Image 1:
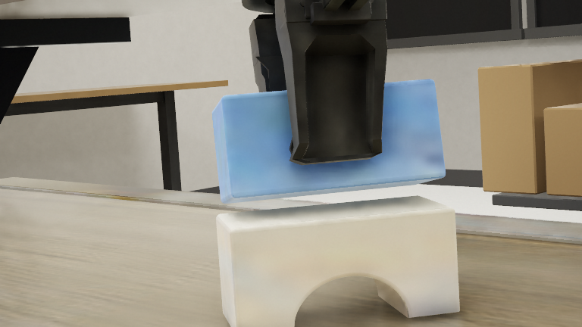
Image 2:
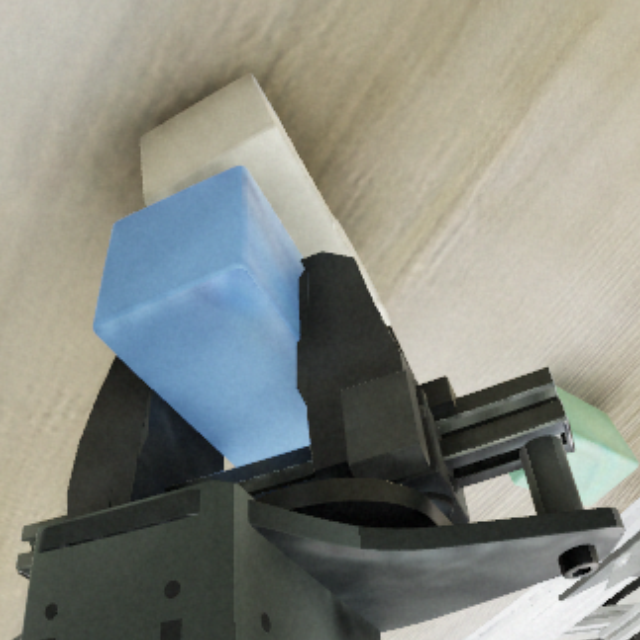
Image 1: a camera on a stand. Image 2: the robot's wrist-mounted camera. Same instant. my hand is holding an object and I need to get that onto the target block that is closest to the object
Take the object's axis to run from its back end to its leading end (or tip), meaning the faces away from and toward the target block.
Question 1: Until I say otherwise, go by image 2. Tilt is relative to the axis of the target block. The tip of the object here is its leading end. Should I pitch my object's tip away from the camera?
Yes.
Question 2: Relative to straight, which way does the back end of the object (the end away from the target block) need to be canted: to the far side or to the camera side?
Camera side
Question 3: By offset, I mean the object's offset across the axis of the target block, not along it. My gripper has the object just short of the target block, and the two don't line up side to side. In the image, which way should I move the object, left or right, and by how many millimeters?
Right, 7.7 mm
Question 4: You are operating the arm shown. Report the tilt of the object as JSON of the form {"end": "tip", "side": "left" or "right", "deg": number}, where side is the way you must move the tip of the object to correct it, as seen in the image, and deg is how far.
{"end": "tip", "side": "left", "deg": 10}
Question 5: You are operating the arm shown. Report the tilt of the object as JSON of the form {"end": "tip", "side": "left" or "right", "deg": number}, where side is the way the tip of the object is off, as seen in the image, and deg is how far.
{"end": "tip", "side": "right", "deg": 10}
